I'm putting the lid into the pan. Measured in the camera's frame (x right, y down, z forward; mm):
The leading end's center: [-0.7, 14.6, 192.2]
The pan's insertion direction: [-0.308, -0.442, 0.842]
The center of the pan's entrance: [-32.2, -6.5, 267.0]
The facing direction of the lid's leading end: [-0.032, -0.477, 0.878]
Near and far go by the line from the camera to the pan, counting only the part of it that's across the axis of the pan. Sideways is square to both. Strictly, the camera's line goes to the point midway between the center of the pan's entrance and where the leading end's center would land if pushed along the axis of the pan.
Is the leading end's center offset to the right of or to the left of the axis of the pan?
right
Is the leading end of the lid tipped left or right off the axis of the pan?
right
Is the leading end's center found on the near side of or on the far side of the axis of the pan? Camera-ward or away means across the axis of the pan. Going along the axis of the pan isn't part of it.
near side
